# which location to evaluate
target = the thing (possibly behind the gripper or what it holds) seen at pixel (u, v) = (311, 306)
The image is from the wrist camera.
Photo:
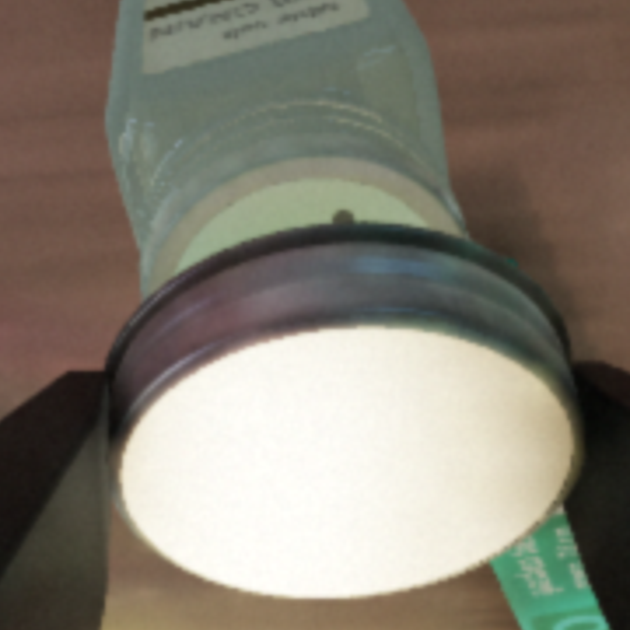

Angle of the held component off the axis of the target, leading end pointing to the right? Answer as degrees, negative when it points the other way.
3
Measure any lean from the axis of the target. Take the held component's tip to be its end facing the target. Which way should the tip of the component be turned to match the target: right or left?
Left
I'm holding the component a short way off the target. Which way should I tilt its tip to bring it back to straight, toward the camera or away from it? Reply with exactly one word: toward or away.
away
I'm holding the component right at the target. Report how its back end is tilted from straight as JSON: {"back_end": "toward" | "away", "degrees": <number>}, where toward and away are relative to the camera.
{"back_end": "away", "degrees": 12}
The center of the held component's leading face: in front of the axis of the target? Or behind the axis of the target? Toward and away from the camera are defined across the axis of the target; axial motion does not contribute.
In front
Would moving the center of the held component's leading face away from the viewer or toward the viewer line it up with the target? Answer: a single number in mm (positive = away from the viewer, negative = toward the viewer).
4
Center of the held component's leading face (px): [331, 392]
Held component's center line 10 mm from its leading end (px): [341, 476]
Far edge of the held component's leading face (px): [359, 520]
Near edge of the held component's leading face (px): [293, 222]
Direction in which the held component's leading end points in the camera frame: [0.02, -0.71, 0.70]
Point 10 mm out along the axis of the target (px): [321, 357]
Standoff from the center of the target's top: 22 mm
